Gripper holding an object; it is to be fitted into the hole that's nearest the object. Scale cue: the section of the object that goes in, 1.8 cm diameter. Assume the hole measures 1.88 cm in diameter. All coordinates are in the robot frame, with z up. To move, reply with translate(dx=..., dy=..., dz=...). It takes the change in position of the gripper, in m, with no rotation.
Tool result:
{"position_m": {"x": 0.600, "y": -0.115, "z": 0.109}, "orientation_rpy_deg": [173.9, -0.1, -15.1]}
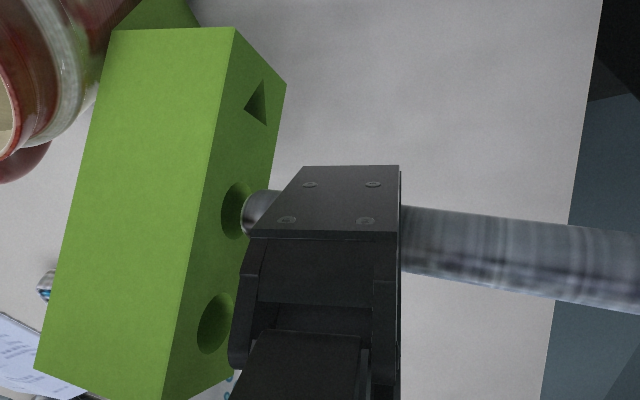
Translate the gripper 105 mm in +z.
translate(dx=0.000, dy=0.000, dz=0.105)
